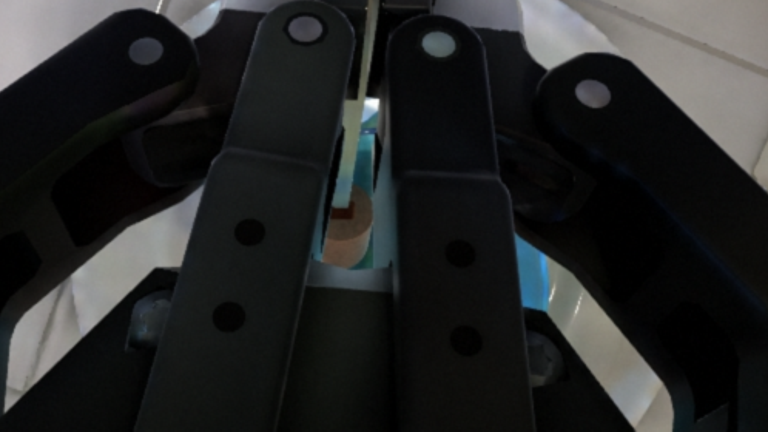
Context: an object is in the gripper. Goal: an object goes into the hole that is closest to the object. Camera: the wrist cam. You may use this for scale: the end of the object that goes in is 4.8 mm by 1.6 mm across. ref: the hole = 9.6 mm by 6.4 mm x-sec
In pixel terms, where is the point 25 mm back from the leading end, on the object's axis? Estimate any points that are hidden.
(344, 175)

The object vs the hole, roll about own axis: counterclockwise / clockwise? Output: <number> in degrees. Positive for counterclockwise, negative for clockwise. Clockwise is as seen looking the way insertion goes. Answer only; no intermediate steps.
-3

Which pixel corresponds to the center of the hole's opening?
(339, 210)

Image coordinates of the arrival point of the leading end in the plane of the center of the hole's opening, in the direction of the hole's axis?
(339, 215)

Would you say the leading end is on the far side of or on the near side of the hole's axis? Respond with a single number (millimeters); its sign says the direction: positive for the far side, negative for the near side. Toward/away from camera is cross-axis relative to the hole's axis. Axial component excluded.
-1.9

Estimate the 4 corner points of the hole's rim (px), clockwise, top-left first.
(324, 200), (355, 201), (355, 219), (324, 219)

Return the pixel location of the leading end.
(340, 206)

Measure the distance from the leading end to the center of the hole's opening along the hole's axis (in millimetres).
6.1

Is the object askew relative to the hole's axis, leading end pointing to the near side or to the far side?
Far side

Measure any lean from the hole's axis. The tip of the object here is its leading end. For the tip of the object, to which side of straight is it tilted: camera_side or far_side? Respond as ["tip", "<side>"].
["tip", "far_side"]

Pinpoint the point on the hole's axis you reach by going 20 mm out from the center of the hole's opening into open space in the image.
(344, 177)

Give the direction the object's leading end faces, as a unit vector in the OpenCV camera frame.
[-0.01, 0.39, 0.92]
